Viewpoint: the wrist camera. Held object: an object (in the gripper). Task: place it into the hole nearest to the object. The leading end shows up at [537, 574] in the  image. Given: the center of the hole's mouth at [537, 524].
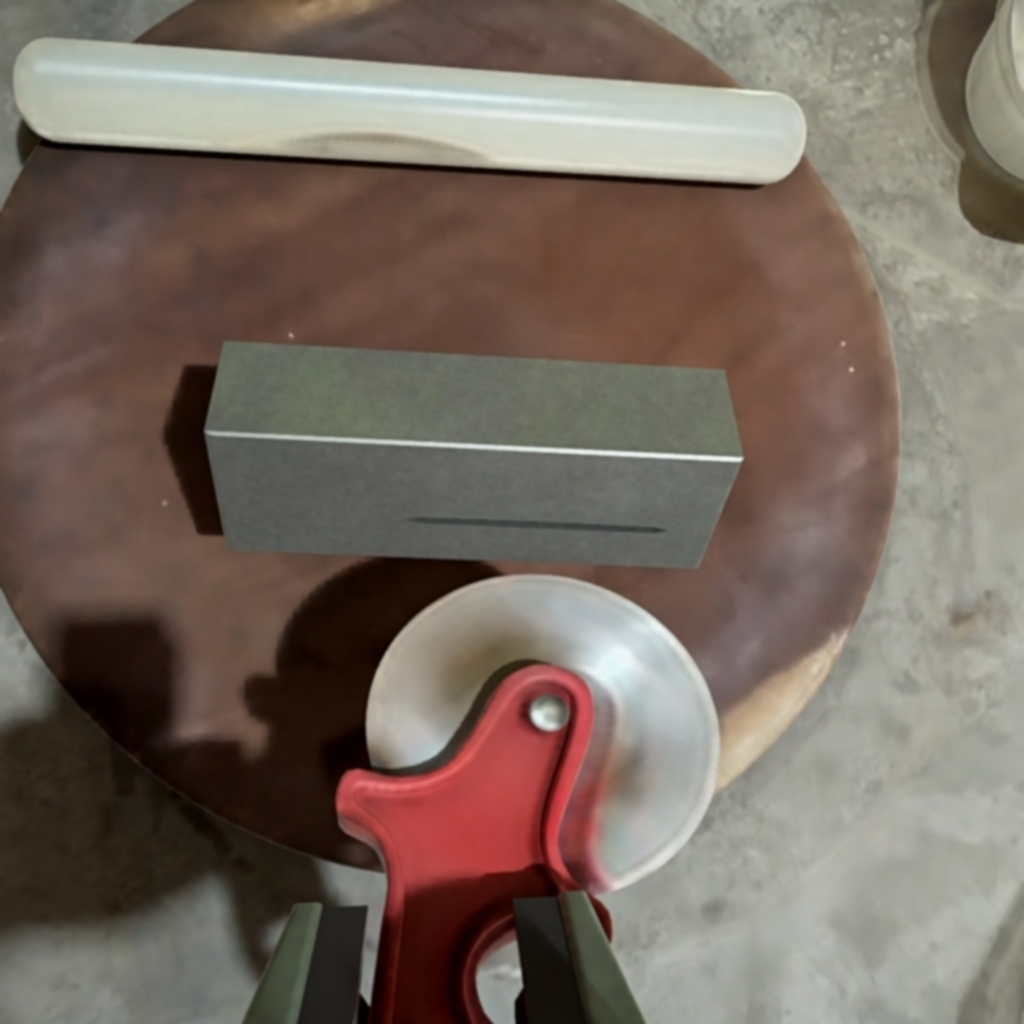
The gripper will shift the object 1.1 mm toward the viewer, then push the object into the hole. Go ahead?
Yes. It's already straight, so go ahead.
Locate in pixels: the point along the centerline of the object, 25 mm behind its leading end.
[543, 674]
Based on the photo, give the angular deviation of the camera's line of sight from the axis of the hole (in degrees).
52
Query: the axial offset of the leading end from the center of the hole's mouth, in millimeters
13.1
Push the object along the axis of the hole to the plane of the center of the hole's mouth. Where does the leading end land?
[535, 527]
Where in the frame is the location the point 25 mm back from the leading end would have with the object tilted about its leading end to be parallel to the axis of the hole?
[542, 674]
